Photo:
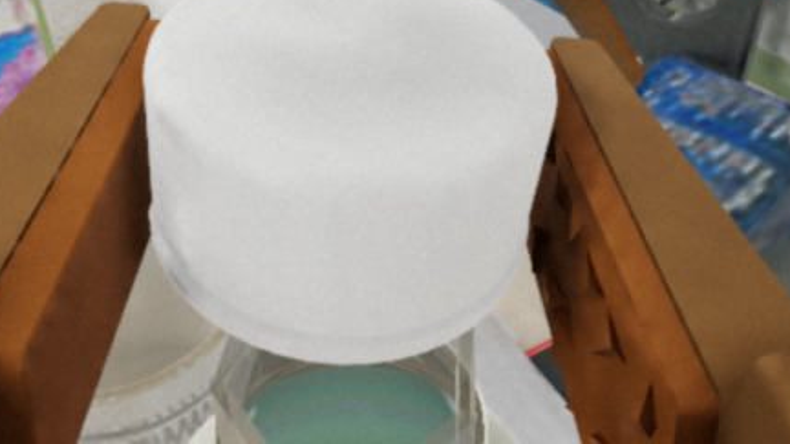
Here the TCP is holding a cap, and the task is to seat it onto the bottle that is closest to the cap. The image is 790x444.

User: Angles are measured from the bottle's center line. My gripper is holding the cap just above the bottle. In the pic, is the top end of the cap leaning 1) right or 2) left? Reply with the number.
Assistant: 1
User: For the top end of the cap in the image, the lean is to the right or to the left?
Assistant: right
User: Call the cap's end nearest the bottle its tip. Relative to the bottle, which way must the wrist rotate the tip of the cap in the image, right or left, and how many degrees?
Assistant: Right, 5 degrees
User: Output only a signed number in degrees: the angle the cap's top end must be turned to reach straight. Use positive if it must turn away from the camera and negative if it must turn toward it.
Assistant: 5
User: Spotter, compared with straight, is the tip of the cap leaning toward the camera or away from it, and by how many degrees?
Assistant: Away from the camera, 5°
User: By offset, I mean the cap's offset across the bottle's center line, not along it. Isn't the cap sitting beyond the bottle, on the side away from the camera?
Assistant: Yes
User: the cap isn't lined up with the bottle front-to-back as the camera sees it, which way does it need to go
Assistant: forward, toward the camera
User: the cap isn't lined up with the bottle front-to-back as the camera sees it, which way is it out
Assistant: back, away from the camera
